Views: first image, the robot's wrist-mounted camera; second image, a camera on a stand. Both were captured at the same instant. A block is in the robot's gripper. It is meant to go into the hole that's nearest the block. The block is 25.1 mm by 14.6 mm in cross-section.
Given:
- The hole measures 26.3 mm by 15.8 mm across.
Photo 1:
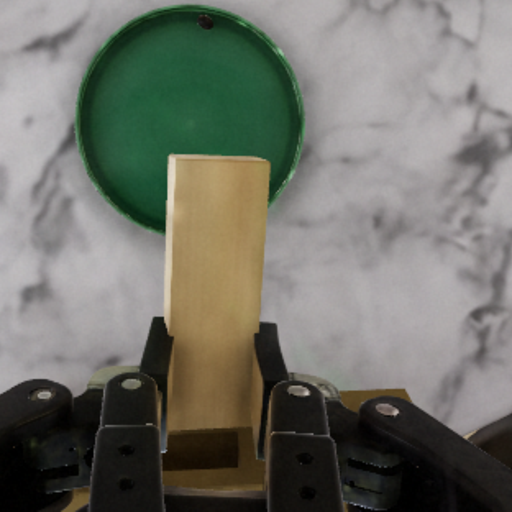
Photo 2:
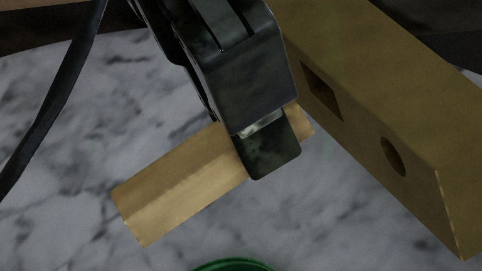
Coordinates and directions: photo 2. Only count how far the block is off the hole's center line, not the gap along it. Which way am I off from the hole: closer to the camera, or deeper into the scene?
Deeper into the scene.
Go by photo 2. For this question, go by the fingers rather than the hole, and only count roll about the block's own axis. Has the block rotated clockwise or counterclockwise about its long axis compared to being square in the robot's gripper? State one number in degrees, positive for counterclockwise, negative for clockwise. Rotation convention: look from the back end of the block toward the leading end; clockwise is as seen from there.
11
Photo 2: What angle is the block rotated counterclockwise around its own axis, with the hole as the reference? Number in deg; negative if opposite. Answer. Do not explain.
9
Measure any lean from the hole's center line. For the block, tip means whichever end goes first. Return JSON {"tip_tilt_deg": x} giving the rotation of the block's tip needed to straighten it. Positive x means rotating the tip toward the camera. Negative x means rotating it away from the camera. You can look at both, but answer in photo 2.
{"tip_tilt_deg": -9}
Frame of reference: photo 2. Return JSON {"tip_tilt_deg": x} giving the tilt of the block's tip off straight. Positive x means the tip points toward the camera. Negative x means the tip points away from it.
{"tip_tilt_deg": 9}
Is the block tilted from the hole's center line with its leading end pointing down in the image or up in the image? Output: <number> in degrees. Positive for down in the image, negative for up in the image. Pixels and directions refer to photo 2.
-4
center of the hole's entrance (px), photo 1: (195, 450)
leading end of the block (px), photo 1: (205, 417)
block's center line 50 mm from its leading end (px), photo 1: (213, 251)
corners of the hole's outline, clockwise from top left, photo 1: (152, 435), (237, 431), (241, 467), (149, 471)
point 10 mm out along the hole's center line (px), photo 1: (193, 423)
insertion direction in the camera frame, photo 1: [0.03, 0.93, 0.38]
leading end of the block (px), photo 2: (295, 105)
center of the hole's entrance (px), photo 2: (321, 90)
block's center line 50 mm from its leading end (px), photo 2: (183, 181)
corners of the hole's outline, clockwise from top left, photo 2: (299, 59), (332, 90), (344, 123), (310, 91)
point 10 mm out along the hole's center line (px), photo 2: (298, 104)
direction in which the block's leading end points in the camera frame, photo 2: [0.83, -0.56, 0.02]
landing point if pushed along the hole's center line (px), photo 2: (318, 92)
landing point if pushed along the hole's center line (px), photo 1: (206, 444)
